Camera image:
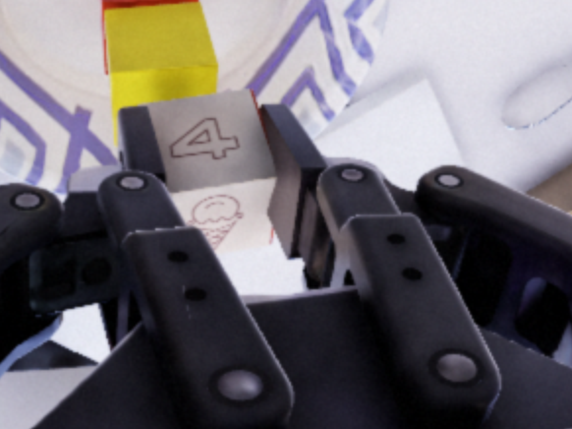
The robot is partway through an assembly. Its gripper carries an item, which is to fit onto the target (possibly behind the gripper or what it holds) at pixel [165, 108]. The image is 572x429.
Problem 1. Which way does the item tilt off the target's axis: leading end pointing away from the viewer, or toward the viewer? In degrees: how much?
toward, 0.5 degrees

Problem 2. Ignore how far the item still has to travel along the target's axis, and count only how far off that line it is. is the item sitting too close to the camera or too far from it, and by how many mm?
too close to the camera, 4 mm

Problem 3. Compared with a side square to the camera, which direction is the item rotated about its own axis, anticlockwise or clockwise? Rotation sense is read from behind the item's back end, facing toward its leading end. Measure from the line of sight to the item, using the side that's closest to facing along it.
clockwise

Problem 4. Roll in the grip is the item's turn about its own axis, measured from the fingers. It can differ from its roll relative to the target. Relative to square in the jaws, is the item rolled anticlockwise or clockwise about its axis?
anticlockwise

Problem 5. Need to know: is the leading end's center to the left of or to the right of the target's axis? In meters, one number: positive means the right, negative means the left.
0.006

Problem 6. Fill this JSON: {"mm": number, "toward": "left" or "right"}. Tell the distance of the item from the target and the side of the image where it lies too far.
{"mm": 6, "toward": "right"}

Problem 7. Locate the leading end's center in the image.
(194, 133)

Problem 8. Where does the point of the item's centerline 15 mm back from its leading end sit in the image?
(204, 178)

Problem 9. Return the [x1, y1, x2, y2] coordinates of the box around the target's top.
[109, 64, 219, 148]

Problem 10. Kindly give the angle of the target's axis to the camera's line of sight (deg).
45.1 degrees

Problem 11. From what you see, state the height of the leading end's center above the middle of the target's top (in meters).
0.015 m

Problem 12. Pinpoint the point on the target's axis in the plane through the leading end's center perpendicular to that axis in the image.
(172, 148)

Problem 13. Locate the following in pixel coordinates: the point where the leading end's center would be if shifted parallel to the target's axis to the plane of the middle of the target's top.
(186, 94)

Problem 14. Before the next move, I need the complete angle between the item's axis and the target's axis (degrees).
0.9 degrees
